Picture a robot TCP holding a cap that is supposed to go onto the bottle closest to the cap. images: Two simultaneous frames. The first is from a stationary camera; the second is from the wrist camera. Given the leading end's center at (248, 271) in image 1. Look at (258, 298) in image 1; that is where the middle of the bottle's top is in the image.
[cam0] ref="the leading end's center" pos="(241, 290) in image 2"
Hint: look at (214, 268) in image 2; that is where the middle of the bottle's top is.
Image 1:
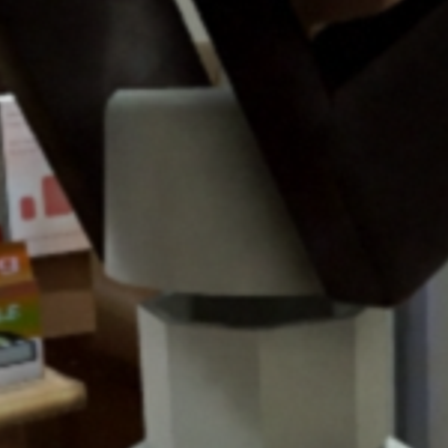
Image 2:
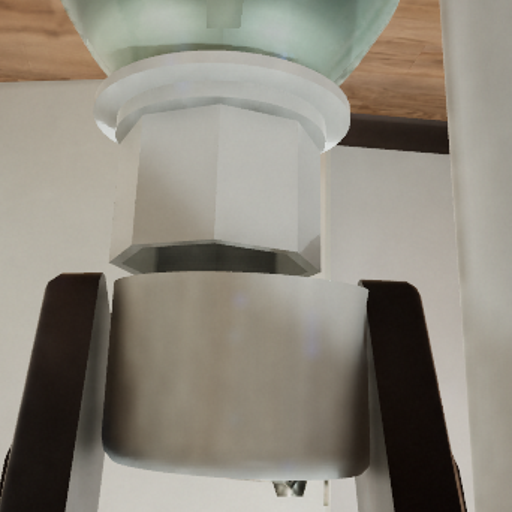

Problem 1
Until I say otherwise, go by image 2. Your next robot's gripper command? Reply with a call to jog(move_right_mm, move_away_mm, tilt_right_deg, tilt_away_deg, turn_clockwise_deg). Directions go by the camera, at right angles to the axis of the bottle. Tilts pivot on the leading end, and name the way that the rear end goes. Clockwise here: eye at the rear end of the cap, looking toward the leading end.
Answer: jog(-3.2, -1.9, -1, -5, 0)
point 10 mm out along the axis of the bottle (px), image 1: (255, 201)
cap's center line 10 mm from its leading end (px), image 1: (250, 176)
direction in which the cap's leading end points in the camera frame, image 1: [0.02, 0.98, 0.19]
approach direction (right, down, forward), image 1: [0.09, 0.97, 0.24]
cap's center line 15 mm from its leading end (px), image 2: (237, 425)
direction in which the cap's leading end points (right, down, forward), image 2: [0.05, -0.95, 0.29]
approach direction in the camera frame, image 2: [0.06, -0.93, 0.38]
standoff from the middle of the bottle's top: 2.0 mm
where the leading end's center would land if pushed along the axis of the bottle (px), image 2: (242, 273)
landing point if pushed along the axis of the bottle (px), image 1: (249, 290)
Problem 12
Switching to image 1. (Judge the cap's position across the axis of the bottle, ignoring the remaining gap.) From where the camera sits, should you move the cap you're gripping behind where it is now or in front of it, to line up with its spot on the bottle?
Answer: In front
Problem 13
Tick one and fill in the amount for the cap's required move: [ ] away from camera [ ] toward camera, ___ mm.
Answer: Toward camera, 3.7 mm
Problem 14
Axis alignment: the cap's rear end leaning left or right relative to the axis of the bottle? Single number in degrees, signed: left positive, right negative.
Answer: -3
